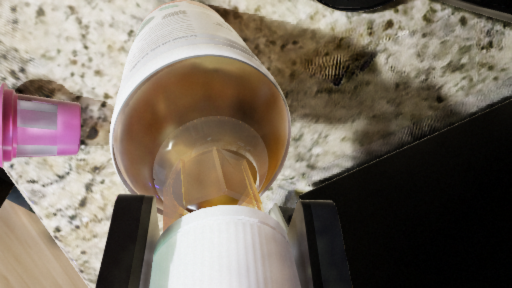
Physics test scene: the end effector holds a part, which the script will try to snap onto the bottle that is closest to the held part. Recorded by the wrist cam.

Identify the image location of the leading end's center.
(222, 256)
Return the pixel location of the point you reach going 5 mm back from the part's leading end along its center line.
(224, 274)
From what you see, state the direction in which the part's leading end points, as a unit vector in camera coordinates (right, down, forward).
[-0.14, -0.56, 0.82]
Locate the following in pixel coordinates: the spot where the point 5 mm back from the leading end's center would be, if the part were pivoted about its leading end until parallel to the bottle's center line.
(226, 272)
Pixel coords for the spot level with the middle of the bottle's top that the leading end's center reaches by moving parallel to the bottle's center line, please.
(218, 235)
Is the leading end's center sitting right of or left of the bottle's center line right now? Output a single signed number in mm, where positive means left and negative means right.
0.0
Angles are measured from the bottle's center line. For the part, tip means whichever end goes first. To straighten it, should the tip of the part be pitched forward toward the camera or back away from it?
The tip should be pitched back away from the camera.
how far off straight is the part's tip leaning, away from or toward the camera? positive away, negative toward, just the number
-8°
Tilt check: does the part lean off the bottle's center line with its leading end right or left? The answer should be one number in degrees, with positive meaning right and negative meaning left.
5
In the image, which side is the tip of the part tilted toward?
Right
